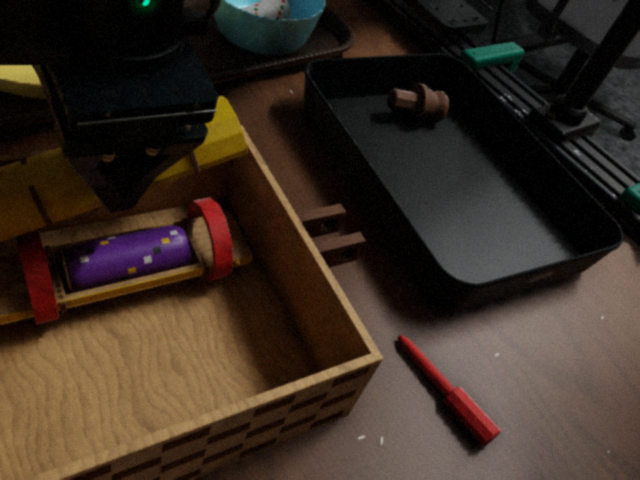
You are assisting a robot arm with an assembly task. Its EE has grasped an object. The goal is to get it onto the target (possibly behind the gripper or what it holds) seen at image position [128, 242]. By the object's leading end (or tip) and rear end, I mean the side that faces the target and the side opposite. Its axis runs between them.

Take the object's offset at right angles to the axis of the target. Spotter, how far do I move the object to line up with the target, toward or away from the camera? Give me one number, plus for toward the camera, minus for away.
+27.8 mm
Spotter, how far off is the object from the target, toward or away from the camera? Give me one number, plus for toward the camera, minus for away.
-27.8 mm
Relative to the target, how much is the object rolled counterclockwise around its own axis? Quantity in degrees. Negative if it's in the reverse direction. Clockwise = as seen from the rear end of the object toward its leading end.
1
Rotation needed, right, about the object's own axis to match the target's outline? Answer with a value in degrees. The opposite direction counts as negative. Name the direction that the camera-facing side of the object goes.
-1
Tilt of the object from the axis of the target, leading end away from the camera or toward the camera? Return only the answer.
away
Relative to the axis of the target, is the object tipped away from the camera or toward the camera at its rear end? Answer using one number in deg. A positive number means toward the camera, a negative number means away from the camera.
8
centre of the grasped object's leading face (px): [115, 170]
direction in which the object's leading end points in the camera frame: [-0.05, 0.51, 0.86]
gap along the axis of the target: 32.3 mm
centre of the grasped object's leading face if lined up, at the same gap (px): [127, 205]
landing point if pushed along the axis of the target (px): [116, 208]
